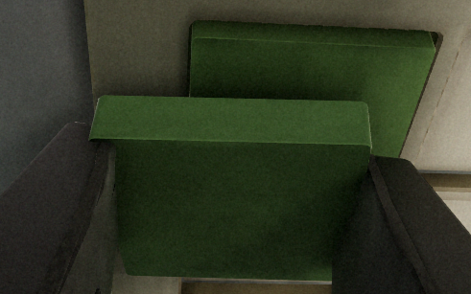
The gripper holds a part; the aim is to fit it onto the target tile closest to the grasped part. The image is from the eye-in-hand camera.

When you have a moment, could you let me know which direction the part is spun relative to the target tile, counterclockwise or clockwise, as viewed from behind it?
Counterclockwise
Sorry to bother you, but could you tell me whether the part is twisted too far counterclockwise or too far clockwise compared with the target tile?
Counterclockwise
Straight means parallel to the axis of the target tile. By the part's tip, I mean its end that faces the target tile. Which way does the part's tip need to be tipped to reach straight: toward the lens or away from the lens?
Away from the lens, by 3°.
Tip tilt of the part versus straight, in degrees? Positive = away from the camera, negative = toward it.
-3°
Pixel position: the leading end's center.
(235, 176)
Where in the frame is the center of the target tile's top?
(299, 128)
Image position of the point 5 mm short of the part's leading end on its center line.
(232, 216)
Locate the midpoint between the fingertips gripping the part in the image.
(234, 183)
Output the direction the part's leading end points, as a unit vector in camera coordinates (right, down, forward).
[0.03, -0.74, 0.67]
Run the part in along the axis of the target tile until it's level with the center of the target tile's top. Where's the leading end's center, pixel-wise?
(234, 130)
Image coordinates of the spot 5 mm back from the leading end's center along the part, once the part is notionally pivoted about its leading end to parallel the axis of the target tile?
(236, 215)
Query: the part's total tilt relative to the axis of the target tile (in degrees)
5°
